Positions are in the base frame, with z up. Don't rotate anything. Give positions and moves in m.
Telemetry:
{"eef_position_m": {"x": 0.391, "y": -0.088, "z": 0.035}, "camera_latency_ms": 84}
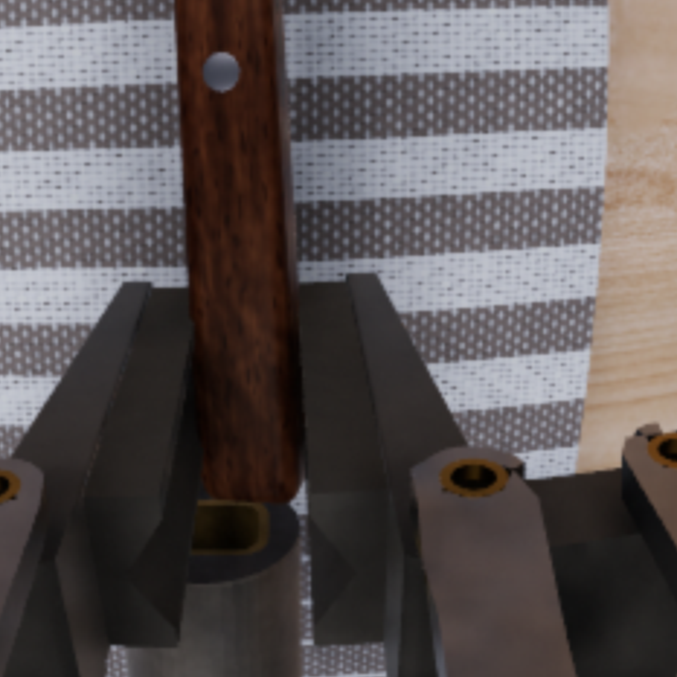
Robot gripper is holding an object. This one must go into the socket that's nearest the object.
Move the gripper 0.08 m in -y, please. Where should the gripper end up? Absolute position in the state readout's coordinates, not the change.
{"x": 0.391, "y": -0.168, "z": 0.035}
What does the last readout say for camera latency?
84 ms
